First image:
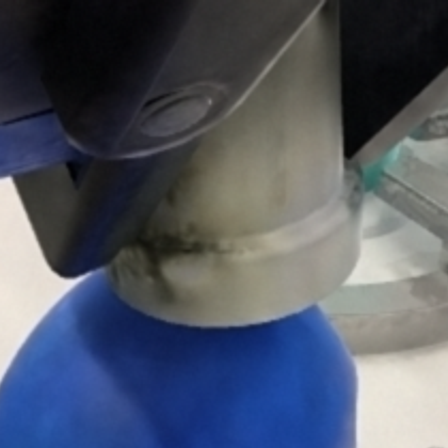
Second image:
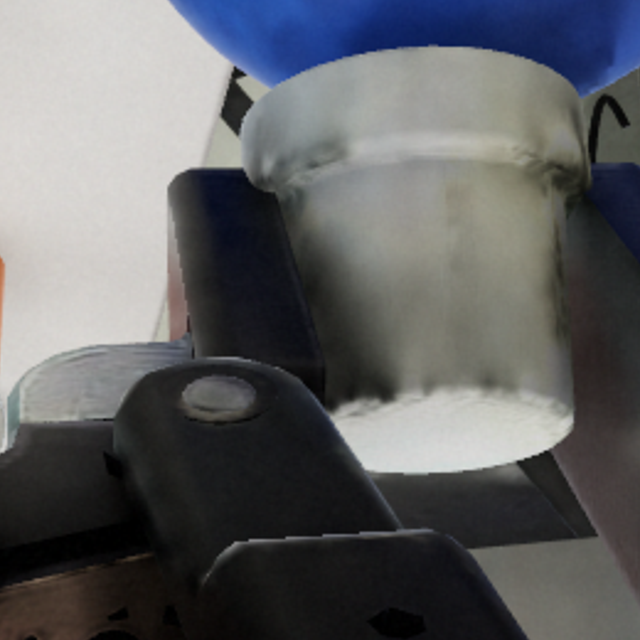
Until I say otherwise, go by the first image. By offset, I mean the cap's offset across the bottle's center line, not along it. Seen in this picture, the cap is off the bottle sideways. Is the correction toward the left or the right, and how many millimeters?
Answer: Toward the left, 6 mm
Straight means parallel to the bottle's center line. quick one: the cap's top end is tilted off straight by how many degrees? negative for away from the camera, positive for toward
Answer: -2°
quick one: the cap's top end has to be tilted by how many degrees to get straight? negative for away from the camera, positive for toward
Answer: +2°
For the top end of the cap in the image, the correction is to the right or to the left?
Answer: right
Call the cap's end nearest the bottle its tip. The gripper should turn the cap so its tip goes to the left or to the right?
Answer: So the tip goes to the left.
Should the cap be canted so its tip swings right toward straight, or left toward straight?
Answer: Left
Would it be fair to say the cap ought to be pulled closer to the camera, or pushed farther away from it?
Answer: pulled
